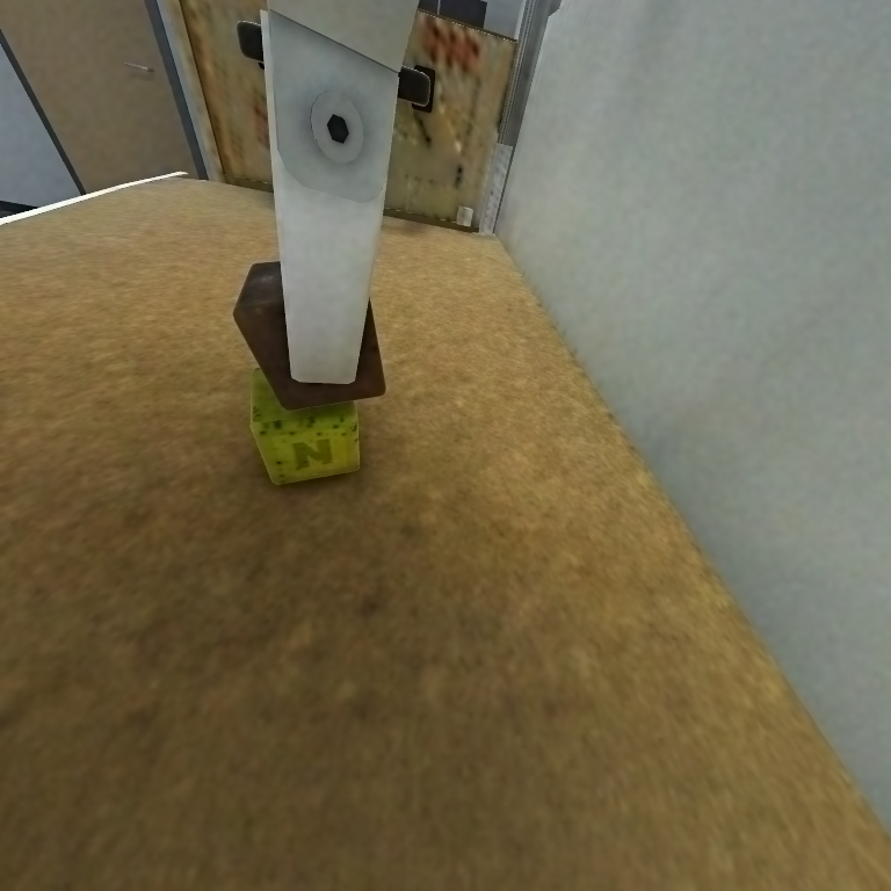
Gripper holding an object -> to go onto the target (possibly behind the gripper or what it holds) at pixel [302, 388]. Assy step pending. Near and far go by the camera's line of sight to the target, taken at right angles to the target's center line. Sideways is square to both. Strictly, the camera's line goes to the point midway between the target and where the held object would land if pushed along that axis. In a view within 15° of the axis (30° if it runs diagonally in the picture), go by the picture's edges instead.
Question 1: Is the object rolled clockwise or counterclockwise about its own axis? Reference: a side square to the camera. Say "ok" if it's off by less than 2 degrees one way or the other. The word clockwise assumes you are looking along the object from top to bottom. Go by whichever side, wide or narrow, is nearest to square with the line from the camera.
clockwise
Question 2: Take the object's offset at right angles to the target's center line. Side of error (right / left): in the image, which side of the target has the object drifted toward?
Right
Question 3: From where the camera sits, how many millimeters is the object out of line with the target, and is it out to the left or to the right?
13 mm, to the right
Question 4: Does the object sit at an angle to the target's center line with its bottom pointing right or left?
right
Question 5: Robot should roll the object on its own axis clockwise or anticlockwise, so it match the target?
anticlockwise
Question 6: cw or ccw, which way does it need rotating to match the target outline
ccw
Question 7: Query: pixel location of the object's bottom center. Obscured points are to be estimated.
[336, 376]
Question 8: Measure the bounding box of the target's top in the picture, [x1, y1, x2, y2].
[249, 361, 356, 424]
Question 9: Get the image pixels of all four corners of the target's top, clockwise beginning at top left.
[252, 365], [342, 361], [356, 412], [249, 424]
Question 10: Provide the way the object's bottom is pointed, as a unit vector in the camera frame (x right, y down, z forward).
[0.00, 0.65, 0.76]
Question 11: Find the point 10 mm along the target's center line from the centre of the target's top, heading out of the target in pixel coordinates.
[298, 366]
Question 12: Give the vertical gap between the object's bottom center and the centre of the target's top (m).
0.005 m
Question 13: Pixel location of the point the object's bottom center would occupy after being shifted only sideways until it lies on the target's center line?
[300, 376]
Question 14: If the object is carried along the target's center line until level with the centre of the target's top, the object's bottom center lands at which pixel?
[337, 387]
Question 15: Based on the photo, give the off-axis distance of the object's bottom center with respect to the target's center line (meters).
0.013 m
